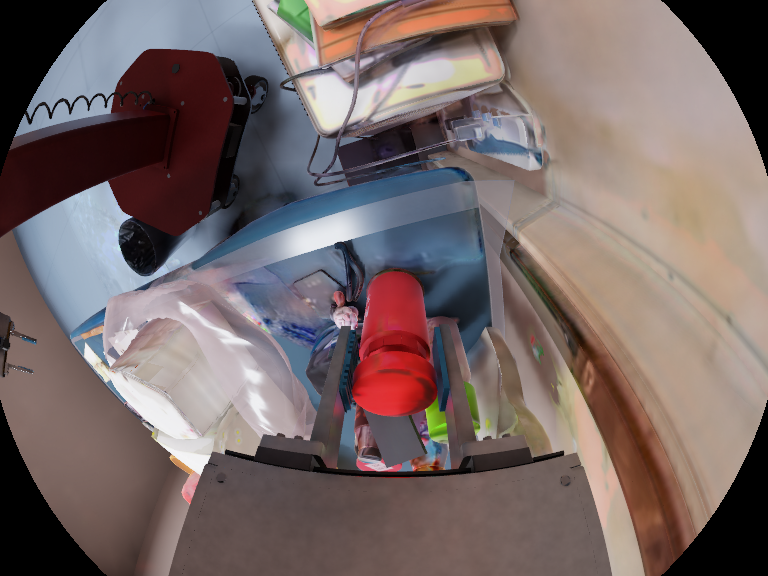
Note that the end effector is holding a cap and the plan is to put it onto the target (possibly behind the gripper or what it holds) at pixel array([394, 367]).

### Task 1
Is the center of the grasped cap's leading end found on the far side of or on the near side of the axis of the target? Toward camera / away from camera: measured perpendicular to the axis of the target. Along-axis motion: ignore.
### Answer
near side
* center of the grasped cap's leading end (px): (395, 378)
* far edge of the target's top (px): (394, 386)
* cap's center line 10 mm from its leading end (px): (394, 393)
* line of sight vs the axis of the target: 49 degrees
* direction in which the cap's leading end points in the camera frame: [0.04, -0.54, 0.84]
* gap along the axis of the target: 17.4 mm
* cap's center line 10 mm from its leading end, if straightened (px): (394, 392)
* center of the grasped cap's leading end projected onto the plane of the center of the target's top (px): (395, 357)
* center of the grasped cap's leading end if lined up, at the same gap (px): (394, 388)
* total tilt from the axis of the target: 1 degree
